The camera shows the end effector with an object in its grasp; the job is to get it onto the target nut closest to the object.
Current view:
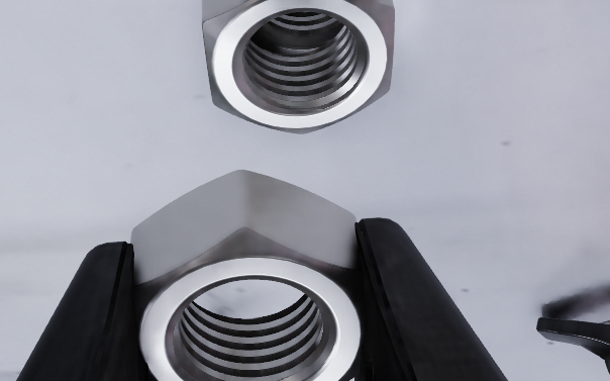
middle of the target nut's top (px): [299, 65]
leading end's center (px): [246, 263]
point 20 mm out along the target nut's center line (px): [311, 183]
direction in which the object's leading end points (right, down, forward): [-0.07, -0.62, 0.78]
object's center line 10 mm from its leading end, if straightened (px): [250, 340]
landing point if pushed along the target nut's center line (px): [239, 93]
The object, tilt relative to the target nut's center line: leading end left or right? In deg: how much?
left, 1°
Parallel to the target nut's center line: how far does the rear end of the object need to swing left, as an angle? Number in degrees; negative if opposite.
1
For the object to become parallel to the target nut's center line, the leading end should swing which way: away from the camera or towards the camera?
towards
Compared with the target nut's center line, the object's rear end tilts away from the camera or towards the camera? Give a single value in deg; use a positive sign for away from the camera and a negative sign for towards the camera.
-12
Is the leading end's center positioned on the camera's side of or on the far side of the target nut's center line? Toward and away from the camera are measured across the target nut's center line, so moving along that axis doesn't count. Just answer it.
far side
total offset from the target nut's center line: 8.7 mm
